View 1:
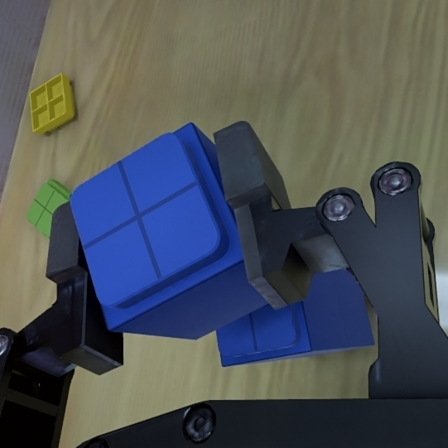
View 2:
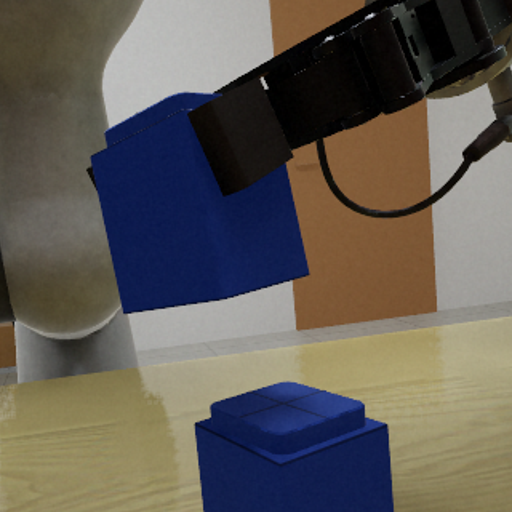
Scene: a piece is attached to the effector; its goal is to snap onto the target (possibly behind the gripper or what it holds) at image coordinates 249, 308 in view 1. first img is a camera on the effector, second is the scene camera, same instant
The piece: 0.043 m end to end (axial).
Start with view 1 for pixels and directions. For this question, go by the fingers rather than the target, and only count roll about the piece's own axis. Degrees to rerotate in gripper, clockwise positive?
+6°

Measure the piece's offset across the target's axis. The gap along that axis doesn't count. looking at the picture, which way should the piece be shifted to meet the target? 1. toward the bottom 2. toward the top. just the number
1

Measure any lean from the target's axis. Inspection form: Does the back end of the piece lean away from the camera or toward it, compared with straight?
The back end leans 7° toward the camera.

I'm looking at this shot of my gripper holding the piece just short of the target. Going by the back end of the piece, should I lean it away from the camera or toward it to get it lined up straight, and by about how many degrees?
Away from the camera, 7°

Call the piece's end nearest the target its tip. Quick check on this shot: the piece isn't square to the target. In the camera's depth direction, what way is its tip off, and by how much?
Away from the camera, 7°

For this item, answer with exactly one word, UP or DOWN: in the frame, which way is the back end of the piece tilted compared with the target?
UP

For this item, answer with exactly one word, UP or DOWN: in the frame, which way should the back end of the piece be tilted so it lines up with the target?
DOWN

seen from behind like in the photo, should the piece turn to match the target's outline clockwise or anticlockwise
clockwise

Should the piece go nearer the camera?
No

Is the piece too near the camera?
Yes

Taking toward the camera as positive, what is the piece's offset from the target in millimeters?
4.4 mm
